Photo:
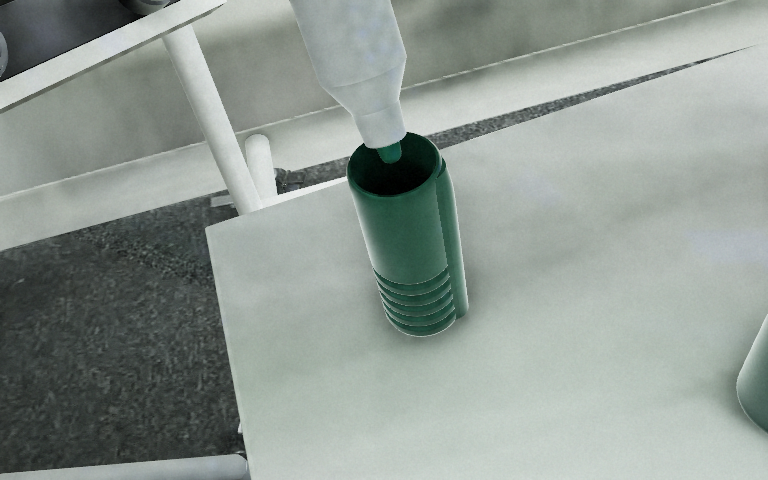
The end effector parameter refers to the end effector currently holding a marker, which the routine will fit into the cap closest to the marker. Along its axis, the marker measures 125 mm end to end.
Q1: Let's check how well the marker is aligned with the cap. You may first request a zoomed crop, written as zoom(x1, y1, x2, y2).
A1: zoom(300, 10, 530, 240)
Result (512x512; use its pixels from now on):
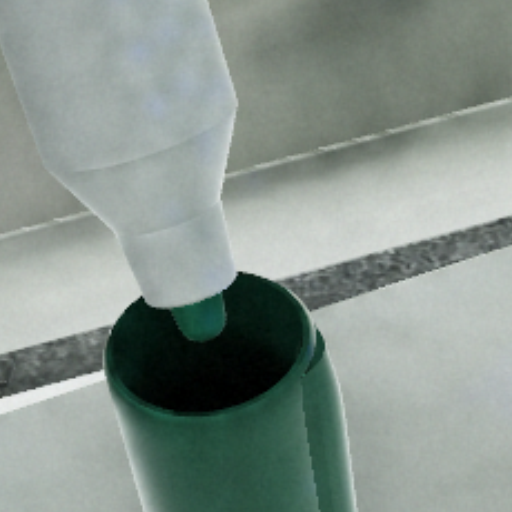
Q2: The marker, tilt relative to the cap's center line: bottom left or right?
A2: Right
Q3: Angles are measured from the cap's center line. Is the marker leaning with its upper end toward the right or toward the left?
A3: Its upper end is leaning toward the left.
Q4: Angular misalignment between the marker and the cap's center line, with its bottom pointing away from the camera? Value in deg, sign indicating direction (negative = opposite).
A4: -23
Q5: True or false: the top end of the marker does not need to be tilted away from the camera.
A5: True
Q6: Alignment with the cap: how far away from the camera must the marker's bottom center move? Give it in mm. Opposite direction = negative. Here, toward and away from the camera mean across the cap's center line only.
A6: 0.2
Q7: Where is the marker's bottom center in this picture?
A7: (207, 337)
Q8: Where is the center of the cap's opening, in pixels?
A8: (207, 342)
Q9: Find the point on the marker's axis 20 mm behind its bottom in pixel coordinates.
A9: (122, 76)
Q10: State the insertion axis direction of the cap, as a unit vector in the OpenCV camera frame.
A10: [0.14, 0.63, 0.76]
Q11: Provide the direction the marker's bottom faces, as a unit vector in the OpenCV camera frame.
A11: [0.30, 0.85, 0.44]
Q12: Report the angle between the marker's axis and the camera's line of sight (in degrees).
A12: 70°
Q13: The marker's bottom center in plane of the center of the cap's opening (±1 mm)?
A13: Yes
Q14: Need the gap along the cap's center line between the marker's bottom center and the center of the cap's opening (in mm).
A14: 0.6 mm
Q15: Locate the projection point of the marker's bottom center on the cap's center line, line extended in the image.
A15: (206, 336)
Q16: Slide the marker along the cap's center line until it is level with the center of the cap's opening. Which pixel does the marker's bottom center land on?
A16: (208, 343)
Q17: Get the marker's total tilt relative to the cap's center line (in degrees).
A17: 24°
